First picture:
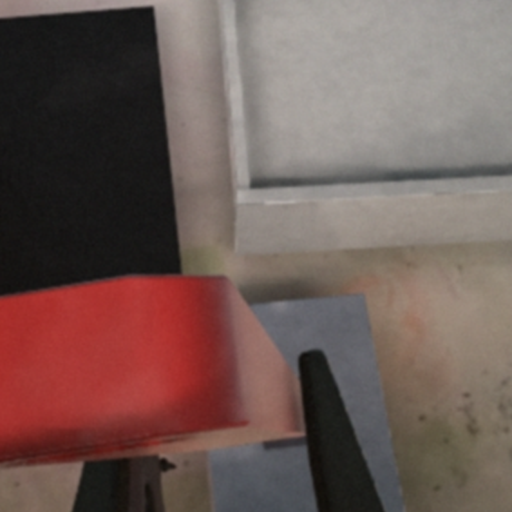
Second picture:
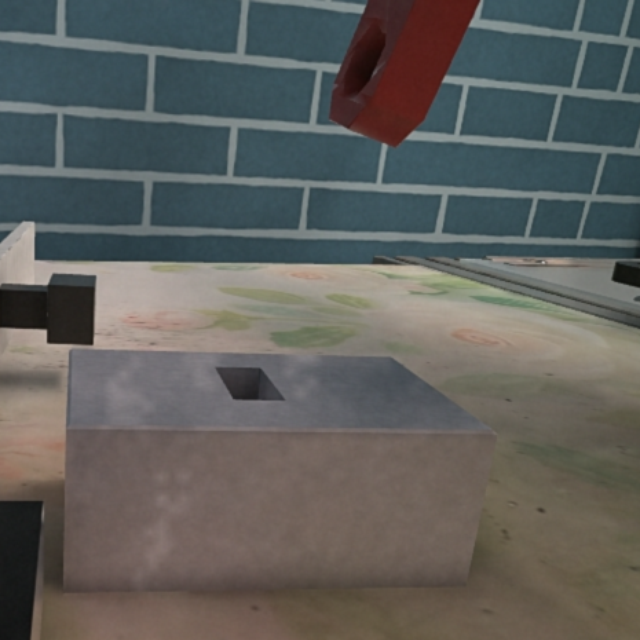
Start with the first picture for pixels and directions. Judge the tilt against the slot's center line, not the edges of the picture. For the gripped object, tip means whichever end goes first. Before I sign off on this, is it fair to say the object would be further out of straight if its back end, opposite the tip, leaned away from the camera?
No
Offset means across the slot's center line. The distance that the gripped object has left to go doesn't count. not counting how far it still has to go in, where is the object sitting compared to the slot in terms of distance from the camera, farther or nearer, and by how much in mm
nearer, 15 mm
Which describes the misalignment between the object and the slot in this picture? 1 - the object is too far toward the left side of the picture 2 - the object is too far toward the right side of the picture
1
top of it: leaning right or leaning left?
left
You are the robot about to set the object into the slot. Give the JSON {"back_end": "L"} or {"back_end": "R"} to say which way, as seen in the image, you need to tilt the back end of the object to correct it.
{"back_end": "R"}
